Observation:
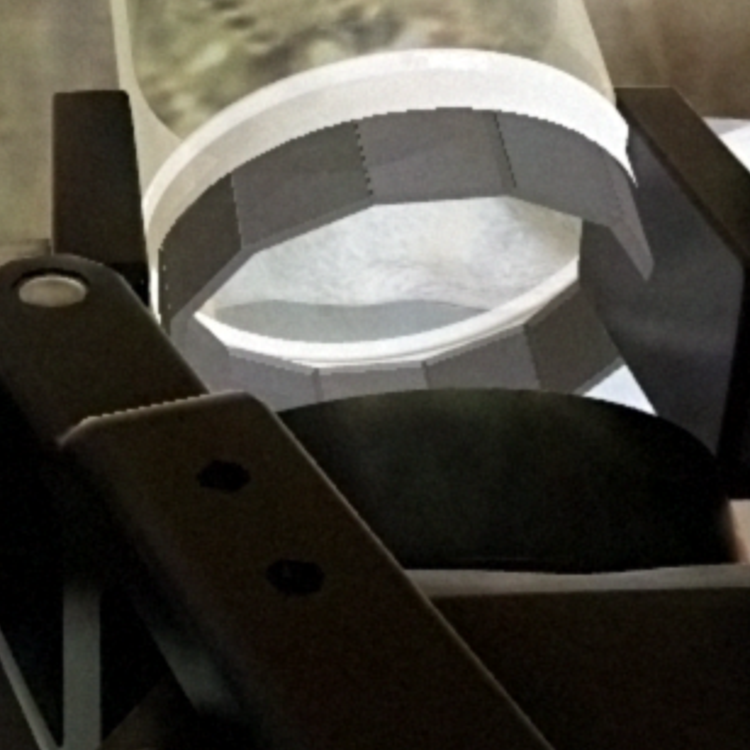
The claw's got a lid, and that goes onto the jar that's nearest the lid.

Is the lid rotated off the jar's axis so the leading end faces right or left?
right
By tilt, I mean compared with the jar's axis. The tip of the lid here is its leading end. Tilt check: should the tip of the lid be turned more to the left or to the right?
left
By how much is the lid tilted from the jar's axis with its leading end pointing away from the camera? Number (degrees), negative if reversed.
-5
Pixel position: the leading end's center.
[407, 517]
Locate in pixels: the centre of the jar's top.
[411, 340]
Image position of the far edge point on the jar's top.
[436, 456]
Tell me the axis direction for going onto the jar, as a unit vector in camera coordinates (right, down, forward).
[-0.09, -0.75, 0.66]
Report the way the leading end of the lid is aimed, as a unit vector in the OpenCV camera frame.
[-0.03, -0.82, 0.57]
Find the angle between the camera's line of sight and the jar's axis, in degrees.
59
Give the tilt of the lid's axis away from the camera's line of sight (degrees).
69
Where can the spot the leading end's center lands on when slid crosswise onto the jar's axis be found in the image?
[453, 509]
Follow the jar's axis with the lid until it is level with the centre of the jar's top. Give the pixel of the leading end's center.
[369, 347]
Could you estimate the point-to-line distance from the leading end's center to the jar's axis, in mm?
4
